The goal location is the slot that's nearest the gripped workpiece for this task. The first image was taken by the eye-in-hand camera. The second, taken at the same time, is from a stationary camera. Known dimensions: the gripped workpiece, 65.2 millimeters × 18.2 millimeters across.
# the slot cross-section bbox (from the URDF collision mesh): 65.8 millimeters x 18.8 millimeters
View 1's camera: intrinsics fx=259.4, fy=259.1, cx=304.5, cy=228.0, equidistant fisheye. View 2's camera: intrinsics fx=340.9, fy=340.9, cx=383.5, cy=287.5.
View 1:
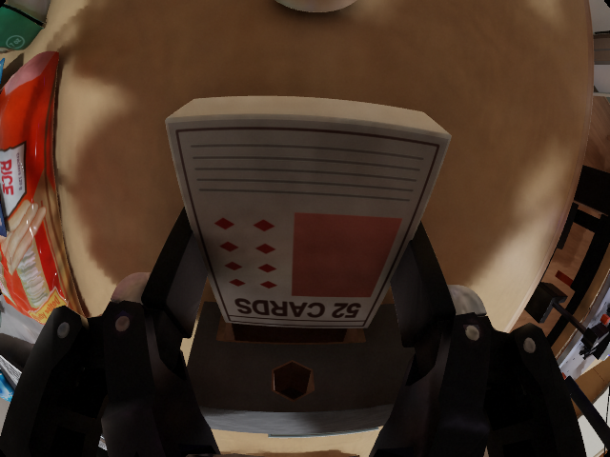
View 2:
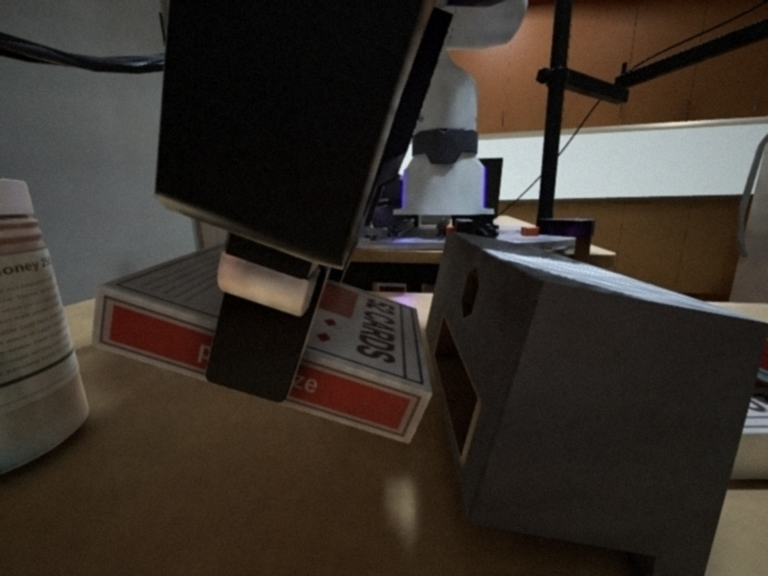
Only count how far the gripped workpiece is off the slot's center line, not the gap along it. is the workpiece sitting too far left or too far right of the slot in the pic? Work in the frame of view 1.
too far right
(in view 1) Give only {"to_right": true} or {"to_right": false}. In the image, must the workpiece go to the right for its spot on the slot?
{"to_right": false}
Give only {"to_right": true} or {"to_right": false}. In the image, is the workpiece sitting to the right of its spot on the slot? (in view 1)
{"to_right": true}
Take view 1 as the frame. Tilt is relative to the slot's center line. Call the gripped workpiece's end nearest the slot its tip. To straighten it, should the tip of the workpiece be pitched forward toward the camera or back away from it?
The tip should be pitched forward toward the camera.
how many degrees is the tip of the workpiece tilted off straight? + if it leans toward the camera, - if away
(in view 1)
-9°
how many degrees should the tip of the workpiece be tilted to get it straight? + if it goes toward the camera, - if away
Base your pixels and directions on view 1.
+9°
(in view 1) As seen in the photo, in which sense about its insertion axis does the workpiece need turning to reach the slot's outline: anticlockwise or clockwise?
anticlockwise
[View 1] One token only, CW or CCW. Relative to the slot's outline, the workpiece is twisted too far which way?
CW
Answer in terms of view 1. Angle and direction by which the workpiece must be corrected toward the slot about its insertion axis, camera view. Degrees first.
3° counterclockwise
